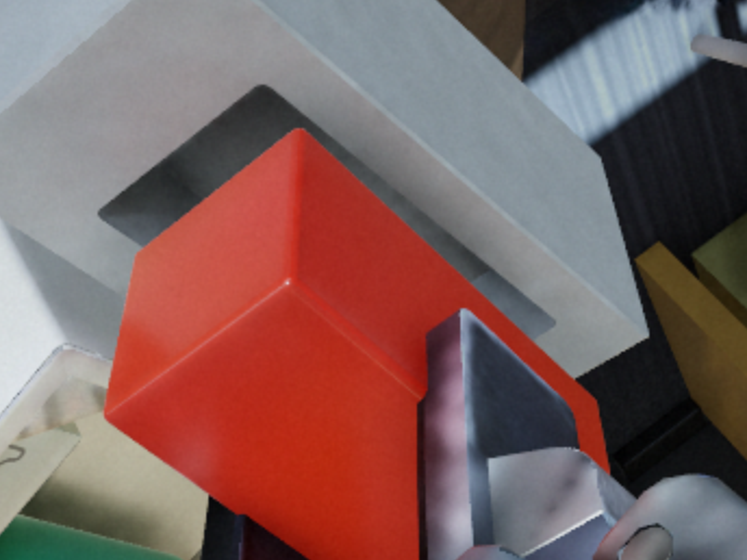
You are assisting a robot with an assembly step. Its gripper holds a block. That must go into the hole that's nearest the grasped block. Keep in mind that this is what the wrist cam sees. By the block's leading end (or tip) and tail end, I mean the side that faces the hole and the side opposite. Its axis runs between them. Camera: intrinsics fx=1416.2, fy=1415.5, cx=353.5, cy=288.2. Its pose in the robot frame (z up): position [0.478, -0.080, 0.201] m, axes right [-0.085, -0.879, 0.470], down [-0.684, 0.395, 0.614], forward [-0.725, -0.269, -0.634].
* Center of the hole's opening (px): (339, 271)
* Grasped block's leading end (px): (375, 328)
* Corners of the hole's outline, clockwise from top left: (92, 213), (262, 80), (560, 324), (398, 420)
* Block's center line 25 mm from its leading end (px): (379, 466)
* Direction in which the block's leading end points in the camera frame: [-0.01, -0.62, 0.78]
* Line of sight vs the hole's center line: 46°
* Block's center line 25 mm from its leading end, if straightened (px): (390, 484)
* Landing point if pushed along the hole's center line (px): (369, 266)
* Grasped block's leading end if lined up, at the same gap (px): (343, 333)

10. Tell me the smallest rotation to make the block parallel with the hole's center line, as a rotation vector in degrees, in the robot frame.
[2, -7, 3]

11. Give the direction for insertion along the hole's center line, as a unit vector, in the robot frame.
[0.00, -0.42, -0.91]

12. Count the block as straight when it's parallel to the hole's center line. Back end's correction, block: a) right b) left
a

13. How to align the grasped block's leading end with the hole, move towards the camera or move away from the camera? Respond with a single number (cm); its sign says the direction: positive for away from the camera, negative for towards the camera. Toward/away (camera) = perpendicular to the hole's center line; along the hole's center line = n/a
0.05

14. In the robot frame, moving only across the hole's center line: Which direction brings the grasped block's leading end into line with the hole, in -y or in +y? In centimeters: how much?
+y, 0.38 cm

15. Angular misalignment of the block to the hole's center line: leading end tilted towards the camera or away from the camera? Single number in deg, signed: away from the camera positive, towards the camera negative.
8

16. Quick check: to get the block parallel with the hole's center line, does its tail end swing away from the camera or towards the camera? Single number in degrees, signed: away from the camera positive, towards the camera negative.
8

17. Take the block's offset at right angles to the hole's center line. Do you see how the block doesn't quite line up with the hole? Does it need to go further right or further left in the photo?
It needs to go further left.

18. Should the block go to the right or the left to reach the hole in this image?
The left
